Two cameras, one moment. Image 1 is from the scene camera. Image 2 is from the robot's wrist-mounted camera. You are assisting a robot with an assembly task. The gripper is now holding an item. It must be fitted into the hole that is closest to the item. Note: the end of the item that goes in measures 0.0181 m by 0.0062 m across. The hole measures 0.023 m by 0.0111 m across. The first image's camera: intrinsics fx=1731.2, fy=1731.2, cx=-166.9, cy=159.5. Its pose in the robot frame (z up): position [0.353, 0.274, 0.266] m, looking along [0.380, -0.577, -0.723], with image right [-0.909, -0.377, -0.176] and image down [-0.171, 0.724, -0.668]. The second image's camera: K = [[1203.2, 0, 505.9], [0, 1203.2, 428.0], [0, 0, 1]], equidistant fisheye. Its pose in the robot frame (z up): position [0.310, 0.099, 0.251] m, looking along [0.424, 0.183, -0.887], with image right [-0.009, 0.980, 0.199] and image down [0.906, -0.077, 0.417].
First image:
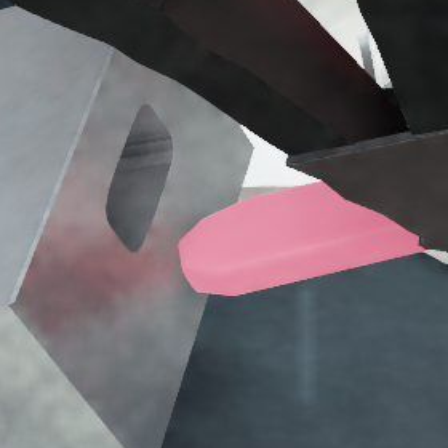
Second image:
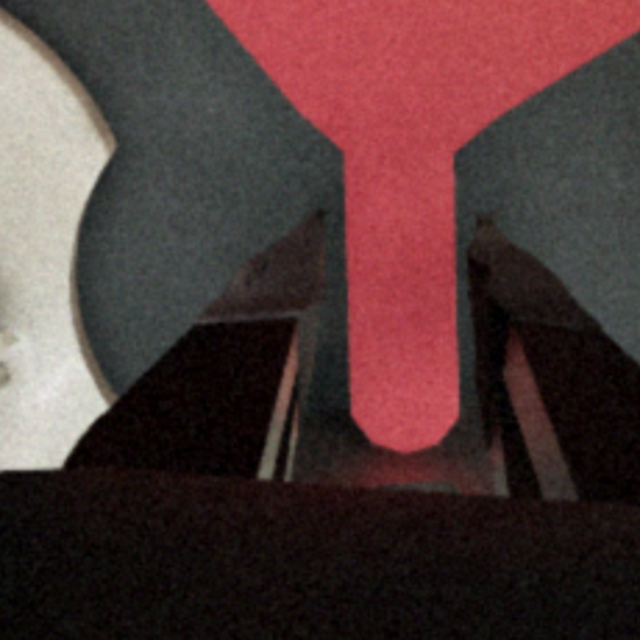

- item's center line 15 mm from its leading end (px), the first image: (280, 237)
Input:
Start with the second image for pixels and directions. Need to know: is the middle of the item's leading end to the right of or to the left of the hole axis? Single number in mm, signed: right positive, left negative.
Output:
0.8
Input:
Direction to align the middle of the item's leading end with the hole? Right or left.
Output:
left
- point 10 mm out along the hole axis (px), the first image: (202, 167)
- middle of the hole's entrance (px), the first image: (140, 177)
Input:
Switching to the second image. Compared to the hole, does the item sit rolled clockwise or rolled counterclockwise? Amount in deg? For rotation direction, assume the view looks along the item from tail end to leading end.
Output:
9° clockwise
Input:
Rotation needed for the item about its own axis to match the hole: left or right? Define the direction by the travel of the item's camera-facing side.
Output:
right
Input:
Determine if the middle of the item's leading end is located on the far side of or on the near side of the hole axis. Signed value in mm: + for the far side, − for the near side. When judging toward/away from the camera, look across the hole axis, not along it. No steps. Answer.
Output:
14.3
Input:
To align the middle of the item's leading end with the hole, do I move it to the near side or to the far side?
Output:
near side
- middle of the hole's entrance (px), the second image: (395, 511)
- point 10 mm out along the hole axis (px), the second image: (396, 475)
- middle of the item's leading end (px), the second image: (401, 438)
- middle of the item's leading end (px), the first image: (190, 254)
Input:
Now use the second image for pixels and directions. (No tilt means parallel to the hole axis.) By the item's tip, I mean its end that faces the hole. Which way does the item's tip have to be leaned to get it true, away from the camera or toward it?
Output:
Toward
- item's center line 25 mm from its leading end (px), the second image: (407, 347)
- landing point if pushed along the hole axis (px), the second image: (401, 443)
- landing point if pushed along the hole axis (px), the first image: (180, 255)
